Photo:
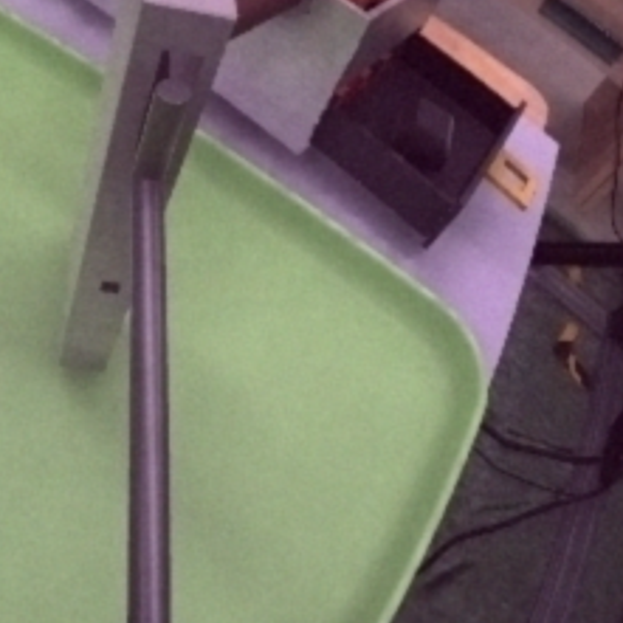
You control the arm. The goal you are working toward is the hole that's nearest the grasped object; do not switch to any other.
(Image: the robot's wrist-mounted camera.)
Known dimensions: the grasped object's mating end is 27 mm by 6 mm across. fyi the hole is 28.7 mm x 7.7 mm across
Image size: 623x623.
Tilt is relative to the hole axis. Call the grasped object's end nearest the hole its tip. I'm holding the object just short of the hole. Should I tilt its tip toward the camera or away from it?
Away from the camera.
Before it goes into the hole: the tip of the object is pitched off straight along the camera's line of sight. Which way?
Toward the lens
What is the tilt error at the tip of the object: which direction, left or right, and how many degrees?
Left, 2°
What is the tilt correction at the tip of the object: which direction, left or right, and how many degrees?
Right, 2°
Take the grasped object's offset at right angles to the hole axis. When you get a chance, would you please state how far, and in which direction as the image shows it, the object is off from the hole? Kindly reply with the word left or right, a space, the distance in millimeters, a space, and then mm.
left 1.5 mm
